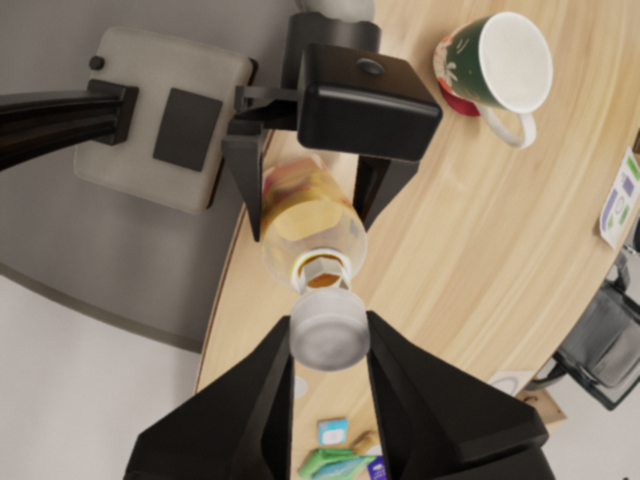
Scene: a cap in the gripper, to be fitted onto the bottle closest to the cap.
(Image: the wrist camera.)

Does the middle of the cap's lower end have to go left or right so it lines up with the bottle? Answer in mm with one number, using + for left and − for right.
-2.0
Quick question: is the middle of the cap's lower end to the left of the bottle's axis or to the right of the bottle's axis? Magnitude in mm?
2.0 mm left
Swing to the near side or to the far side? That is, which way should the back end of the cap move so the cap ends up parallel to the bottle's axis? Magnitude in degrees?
2 degrees to the far side
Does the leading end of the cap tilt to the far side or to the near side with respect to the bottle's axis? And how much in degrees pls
2 degrees to the far side
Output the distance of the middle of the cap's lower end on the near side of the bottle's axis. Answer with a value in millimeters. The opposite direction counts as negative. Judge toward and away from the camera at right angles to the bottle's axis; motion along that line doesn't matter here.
+5.5
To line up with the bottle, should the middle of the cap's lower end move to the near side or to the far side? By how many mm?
5.5 mm to the far side
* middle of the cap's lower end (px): (328, 318)
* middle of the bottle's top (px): (326, 292)
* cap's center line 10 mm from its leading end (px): (329, 336)
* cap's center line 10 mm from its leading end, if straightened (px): (332, 335)
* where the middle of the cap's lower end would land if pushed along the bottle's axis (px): (319, 283)
